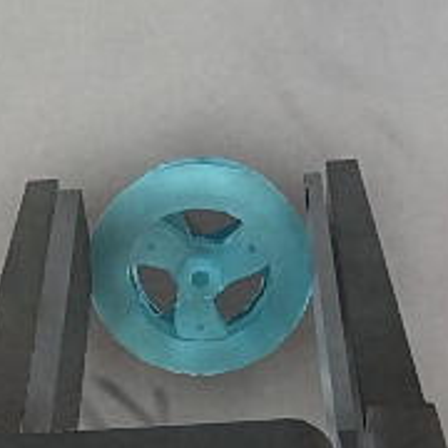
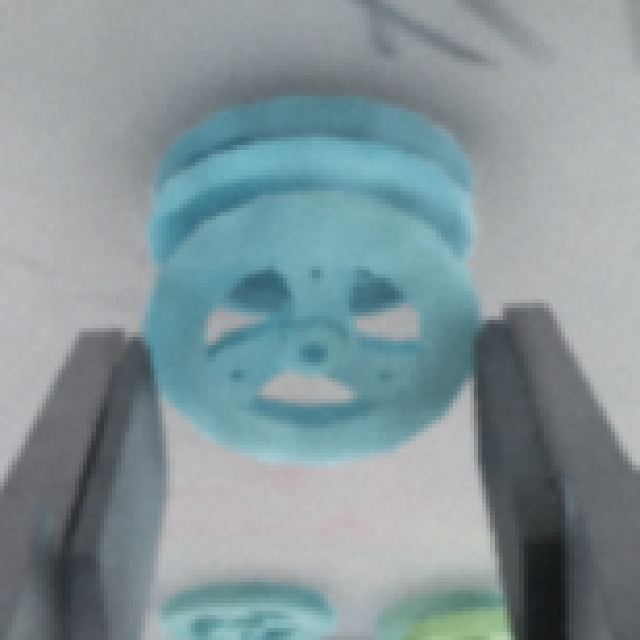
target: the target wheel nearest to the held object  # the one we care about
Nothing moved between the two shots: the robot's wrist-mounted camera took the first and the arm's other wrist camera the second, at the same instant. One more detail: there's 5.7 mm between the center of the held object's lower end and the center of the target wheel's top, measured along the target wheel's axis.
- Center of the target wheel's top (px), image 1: [201, 265]
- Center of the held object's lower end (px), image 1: [200, 262]
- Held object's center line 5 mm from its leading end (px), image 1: [199, 279]
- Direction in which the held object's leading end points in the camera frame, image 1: [0.00, -0.29, 0.96]
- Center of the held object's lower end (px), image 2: [312, 317]
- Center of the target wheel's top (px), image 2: [311, 259]
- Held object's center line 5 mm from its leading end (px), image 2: [313, 353]
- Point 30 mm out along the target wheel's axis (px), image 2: [317, 574]
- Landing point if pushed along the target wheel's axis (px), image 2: [311, 262]
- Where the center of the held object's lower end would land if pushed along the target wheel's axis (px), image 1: [201, 262]

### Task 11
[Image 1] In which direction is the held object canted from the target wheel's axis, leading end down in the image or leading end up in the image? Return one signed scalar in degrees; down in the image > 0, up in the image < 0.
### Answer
-25

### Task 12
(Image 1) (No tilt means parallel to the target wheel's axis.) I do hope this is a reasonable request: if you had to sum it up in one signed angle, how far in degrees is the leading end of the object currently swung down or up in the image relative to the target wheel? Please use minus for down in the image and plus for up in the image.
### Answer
+25°

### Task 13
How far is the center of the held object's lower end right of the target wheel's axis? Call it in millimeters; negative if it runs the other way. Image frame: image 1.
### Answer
0.0
